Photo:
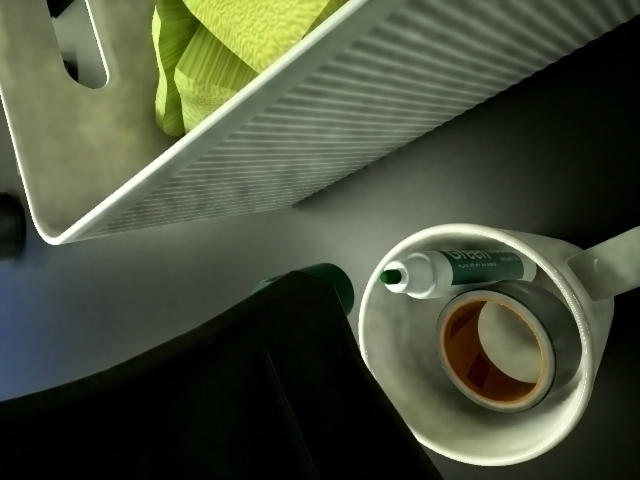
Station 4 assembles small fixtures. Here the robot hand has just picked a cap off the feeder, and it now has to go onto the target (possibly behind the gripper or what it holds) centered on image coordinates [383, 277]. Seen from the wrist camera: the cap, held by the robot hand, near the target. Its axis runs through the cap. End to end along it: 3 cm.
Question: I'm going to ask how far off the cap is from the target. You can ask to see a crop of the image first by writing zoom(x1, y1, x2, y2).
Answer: zoom(270, 210, 430, 370)
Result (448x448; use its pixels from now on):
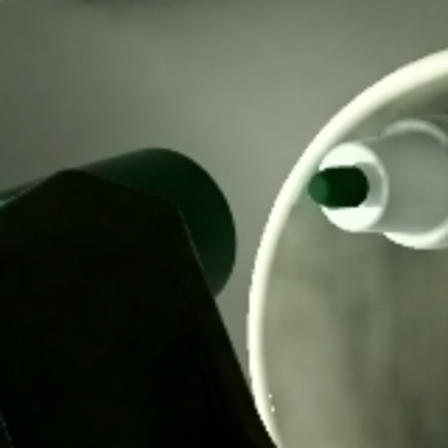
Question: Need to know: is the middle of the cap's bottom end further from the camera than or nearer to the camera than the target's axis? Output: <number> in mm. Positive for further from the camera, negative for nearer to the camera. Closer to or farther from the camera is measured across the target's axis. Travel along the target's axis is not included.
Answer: -2
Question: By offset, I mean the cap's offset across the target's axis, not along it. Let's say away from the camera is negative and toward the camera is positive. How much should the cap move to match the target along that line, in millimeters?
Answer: -2 mm
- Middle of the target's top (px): [318, 190]
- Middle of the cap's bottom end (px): [168, 228]
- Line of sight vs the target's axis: 33°
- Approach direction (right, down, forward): [0.62, -0.07, 0.78]
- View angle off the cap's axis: 38°
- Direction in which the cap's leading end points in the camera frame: [0.58, -0.19, 0.79]
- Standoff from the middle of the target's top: 33 mm
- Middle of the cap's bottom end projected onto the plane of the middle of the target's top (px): [336, 188]
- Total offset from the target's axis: 3 mm
